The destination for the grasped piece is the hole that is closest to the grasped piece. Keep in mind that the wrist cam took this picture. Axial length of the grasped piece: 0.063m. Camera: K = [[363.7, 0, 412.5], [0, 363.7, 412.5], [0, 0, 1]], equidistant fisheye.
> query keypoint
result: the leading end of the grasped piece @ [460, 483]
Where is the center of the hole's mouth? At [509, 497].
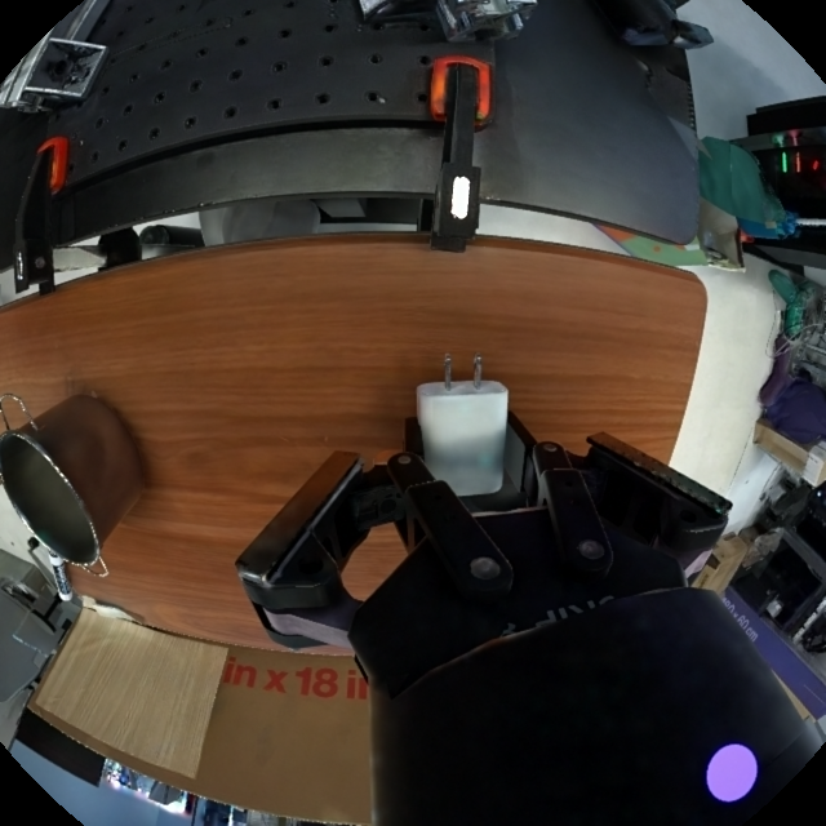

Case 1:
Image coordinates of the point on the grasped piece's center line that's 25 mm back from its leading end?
[461, 435]
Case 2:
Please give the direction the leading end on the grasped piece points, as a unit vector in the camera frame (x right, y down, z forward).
[0.04, 0.94, 0.33]
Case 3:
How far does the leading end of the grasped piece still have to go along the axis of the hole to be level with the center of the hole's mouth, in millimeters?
4 mm
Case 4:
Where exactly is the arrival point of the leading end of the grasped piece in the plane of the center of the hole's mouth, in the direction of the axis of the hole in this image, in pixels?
[459, 491]
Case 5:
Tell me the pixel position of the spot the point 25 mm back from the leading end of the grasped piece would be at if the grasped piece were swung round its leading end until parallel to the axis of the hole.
[469, 437]
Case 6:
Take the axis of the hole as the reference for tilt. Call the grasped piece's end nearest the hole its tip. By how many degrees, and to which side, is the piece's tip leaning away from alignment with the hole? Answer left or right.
8 degrees, right
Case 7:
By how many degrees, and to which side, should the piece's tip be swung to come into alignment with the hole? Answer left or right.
8 degrees, left
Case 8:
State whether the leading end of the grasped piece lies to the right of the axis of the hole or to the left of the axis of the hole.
left
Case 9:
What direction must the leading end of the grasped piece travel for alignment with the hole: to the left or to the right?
right
